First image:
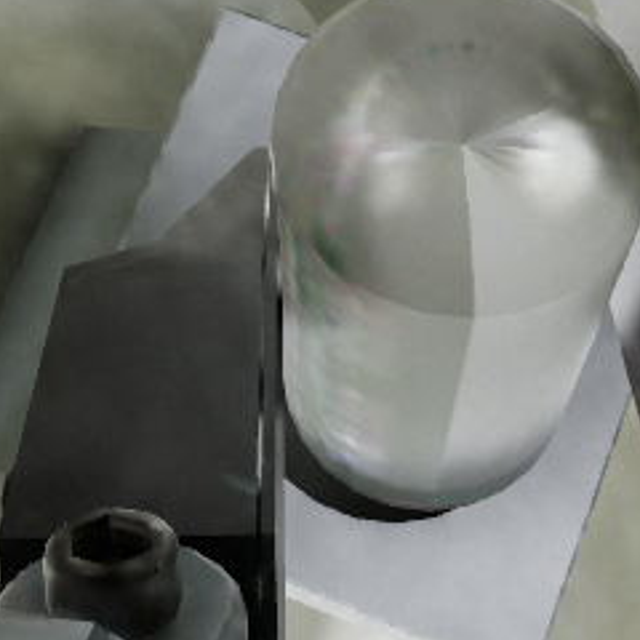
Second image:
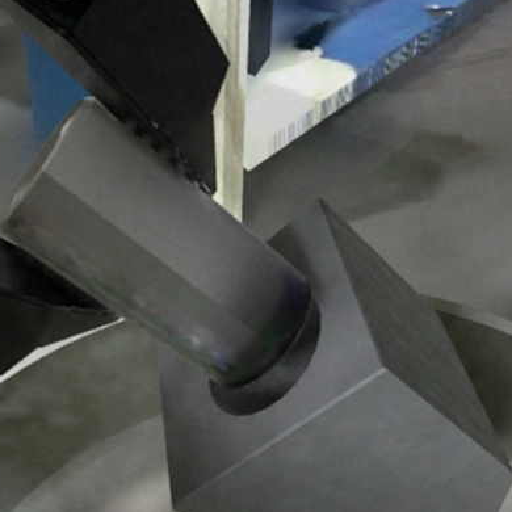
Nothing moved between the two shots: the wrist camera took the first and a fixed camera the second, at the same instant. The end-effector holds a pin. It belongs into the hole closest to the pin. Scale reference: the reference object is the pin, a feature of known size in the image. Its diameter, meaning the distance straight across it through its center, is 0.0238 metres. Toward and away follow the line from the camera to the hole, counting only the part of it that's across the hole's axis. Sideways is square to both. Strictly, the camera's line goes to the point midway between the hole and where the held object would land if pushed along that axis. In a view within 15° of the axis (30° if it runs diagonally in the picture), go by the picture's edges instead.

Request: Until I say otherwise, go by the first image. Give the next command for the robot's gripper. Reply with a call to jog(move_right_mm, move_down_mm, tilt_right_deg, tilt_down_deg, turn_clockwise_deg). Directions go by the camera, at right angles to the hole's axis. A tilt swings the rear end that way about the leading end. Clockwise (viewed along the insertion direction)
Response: jog(-2.7, -1.0, 0, 10, 0)

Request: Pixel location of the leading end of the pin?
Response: (423, 374)

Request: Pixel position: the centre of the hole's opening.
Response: (390, 368)

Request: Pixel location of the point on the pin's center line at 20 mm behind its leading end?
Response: (438, 288)

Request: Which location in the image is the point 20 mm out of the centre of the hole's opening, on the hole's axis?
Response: (401, 327)

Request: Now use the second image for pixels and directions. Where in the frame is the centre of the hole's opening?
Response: (261, 350)

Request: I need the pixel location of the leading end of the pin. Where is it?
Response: (264, 333)

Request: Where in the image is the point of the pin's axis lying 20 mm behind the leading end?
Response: (178, 267)

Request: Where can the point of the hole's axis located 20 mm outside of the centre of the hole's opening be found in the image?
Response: (182, 293)

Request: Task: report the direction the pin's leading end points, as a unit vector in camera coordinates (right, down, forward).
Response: [0.75, 0.49, 0.44]

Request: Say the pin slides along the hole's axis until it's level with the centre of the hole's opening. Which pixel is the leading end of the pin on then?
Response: (273, 340)

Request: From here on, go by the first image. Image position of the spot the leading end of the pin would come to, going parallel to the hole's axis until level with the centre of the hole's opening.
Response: (421, 379)

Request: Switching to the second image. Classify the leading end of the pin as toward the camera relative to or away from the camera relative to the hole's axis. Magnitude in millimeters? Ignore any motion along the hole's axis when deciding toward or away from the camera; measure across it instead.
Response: toward, 1 mm

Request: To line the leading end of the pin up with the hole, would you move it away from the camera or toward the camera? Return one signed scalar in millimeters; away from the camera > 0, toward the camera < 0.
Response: 1
